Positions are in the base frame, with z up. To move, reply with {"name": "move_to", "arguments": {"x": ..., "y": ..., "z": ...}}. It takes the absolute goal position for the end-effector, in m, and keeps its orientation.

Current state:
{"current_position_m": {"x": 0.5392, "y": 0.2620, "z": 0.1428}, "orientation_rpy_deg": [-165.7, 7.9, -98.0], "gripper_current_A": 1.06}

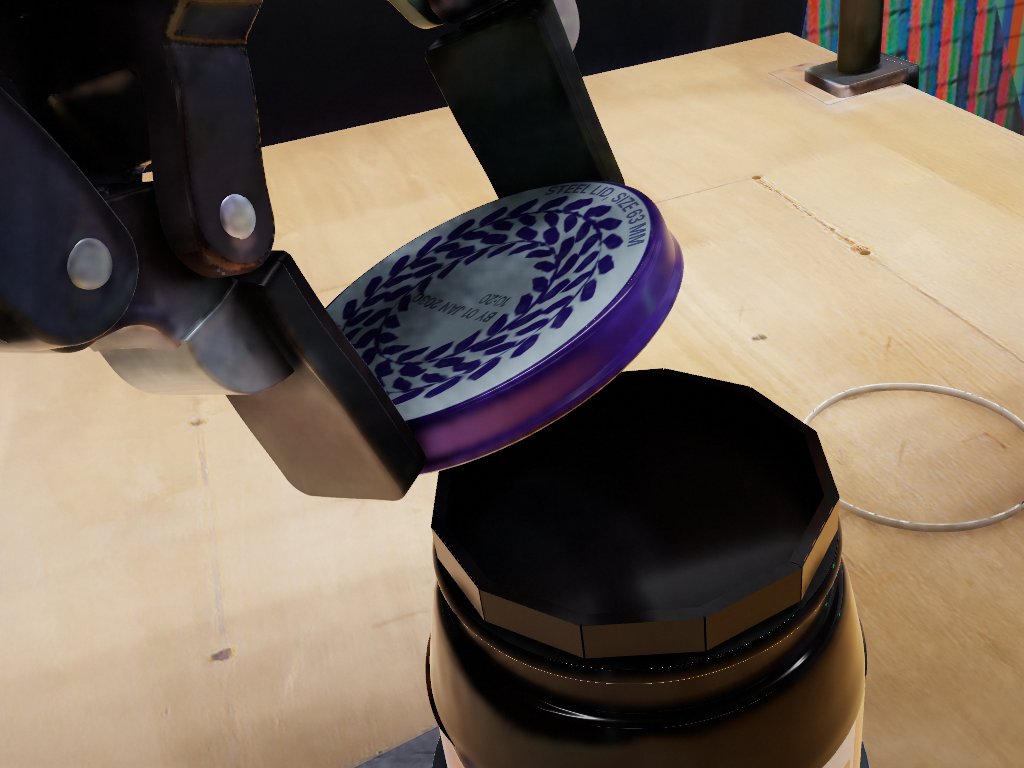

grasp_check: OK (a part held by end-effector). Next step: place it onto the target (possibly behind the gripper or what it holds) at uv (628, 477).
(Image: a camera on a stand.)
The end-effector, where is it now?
{"x": 0.5392, "y": 0.2620, "z": 0.1428}
